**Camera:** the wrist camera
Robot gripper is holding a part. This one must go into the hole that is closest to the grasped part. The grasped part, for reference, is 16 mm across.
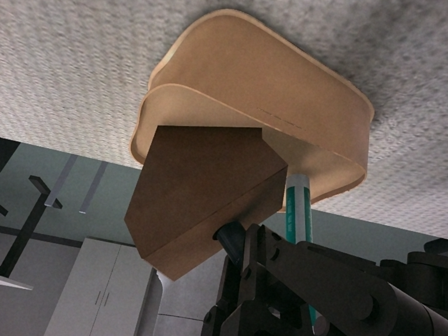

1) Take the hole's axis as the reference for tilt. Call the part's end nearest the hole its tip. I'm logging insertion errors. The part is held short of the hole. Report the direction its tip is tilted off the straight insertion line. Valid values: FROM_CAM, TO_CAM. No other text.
FROM_CAM
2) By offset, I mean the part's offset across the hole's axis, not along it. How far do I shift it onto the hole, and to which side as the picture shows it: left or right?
1.8 mm to the left
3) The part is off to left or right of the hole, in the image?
Right
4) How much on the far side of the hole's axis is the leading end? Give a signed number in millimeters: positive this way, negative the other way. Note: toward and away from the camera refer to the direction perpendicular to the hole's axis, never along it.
-1.6
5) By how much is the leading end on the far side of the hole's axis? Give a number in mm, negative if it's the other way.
-1.6
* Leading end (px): (228, 230)
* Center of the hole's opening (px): (225, 230)
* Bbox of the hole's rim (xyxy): [212, 220, 237, 240]
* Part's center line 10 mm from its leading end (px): (237, 243)
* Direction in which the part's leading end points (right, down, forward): [-0.51, -0.61, 0.60]
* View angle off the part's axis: 64°
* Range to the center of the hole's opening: 16.0 cm
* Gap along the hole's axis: 1.6 mm
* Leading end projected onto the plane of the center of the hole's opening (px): (227, 228)
